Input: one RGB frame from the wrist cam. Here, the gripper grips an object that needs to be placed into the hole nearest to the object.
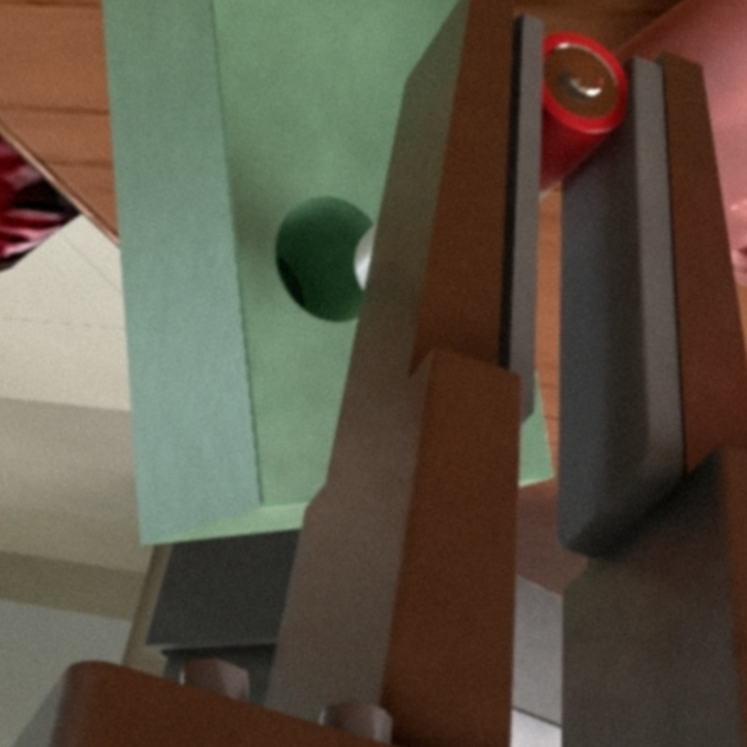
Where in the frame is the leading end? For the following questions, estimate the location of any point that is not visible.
(396, 270)
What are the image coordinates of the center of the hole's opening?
(332, 258)
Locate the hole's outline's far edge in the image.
(380, 233)
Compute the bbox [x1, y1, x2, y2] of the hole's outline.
[275, 196, 387, 322]
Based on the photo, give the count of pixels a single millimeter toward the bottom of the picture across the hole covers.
8.7
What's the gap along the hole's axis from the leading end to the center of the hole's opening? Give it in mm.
14.5 mm
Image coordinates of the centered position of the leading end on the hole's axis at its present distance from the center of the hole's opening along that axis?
(392, 225)
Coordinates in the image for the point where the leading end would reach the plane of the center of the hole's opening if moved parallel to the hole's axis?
(335, 301)
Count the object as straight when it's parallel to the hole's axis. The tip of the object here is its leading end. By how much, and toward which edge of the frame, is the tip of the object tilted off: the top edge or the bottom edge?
10.1° toward the bottom edge
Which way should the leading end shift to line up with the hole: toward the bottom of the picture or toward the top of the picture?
Up
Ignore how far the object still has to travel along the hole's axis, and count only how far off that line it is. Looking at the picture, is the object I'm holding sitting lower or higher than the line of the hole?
lower
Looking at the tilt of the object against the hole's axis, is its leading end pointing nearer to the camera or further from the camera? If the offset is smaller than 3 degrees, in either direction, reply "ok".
ok
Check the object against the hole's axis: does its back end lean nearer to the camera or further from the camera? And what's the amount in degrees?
Nearer, 1.4 degrees
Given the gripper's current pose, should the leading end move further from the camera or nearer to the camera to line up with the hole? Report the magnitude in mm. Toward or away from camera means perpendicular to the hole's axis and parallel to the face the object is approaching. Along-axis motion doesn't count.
Further, 2.2 mm
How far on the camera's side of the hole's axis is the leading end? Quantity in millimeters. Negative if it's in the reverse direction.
2.2
